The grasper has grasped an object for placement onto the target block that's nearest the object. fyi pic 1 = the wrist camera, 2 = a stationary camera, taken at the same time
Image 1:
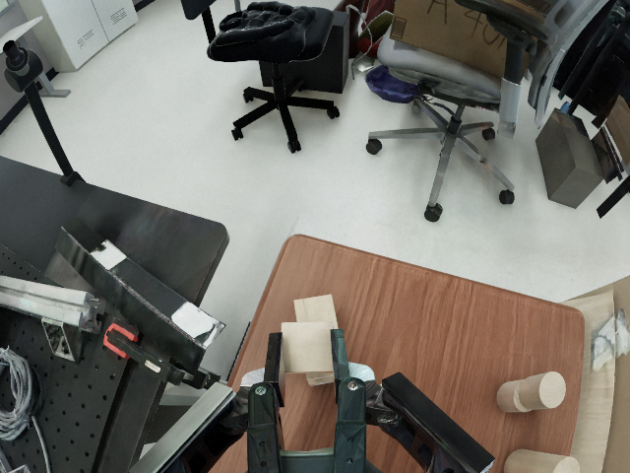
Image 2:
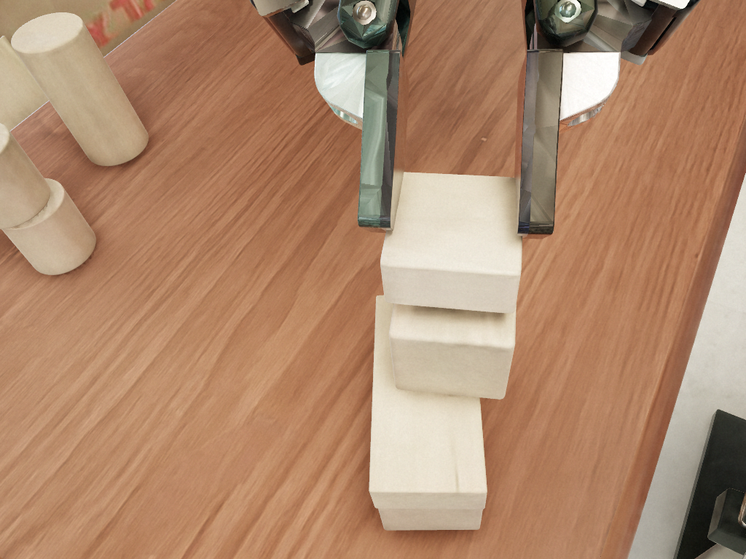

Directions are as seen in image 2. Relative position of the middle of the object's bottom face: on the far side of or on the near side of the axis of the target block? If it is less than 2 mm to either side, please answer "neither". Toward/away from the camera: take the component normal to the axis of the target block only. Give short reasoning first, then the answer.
Leading end at (453, 260), target block at (455, 287)
Gap along the axis ≈ 6.0 mm
Pushed straight on, it lands at (453, 275)
Its miss has a component of 12.4 px to the far side
Scale that way ≈ 3.24 px/mm
Offset = 12.4 / 3.24 = 3.8 mm
Answer: Far side
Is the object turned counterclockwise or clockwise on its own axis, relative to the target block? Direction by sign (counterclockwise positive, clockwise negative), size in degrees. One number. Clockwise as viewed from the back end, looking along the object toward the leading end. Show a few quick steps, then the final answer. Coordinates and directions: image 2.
Across its leading end, its midline runs from (393, 256) to (517, 264)
Matched to the target block, that would run from (392, 256) to (517, 264)
So it's rolled about 1° clockwise
Answer: -1
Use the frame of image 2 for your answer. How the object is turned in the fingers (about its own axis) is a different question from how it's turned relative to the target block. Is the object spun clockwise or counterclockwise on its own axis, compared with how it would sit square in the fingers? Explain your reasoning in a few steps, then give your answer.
Across its leading end, its midline runs from (393, 256) to (517, 264)
Square in the fingers, that would run from (392, 257) to (517, 263)
So it's rolled about 2° clockwise
Answer: Clockwise
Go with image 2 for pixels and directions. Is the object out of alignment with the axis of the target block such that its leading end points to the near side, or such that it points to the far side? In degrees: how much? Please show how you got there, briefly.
Leading end at (453, 260)
10 mm back along its center line: (454, 232)
If it were straight, that would be at (454, 233)
The difference has a component of 0.5 px to the far side
At about 3.3 px/mm, that's 0.5 / 3.3 = 0.2 mm
Its back end leans asin(0.2 / 10) = 1° that way, so its leading end points to the near side
Answer: Near side, 1°
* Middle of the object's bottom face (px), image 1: (308, 349)
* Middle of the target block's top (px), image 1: (307, 345)
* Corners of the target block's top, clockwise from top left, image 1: (284, 322), (330, 320), (333, 368), (284, 370)
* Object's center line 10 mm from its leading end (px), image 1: (307, 347)
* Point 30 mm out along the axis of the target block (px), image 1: (305, 336)
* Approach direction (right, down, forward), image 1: [0.03, 0.48, 0.88]
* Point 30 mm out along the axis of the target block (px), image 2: (456, 202)
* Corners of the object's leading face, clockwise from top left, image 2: (401, 213), (518, 219), (515, 315), (383, 304)
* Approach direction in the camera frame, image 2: [0.10, 0.60, 0.80]
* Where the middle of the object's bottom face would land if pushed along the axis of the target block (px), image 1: (309, 351)
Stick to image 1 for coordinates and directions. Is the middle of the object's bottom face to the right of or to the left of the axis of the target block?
Right
